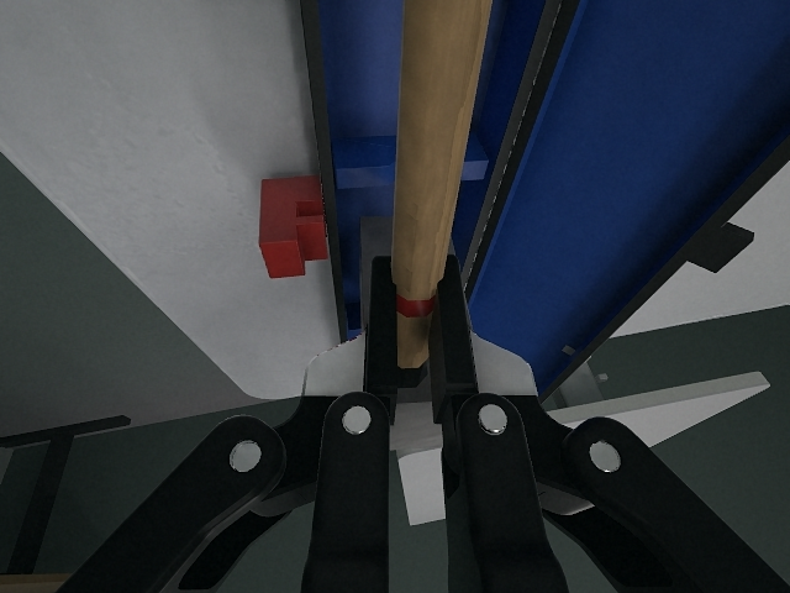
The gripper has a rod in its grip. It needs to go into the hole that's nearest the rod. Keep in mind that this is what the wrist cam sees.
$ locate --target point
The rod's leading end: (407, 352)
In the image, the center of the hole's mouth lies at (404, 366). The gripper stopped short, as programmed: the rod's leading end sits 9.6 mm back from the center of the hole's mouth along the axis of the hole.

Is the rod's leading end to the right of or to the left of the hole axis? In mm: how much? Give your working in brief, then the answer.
Leading end at (407, 352), hole at (404, 366)
Gap along the axis ≈ 9.6 mm
Pushed straight in, it lands at (404, 366)
Its miss has a component of 0.5 px to the right
Scale that way ≈ 3.11 px/mm
Offset = 0.5 / 3.11 = 0.2 mm
Final answer: 0.2 mm right

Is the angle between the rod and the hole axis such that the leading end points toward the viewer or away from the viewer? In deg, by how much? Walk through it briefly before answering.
If it were straight, the rod would be seen about 28° from end-on
It's seen about 36° from end-on
Its rear end leans 36 - 28 = 8° away from the viewer, so its leading end points toward the viewer
Final answer: 8° toward

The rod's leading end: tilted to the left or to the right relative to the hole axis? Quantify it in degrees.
3° right

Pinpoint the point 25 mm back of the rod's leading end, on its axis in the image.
(414, 294)

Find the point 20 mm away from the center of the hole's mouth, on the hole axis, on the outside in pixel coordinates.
(410, 334)

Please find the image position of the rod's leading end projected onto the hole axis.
(407, 352)
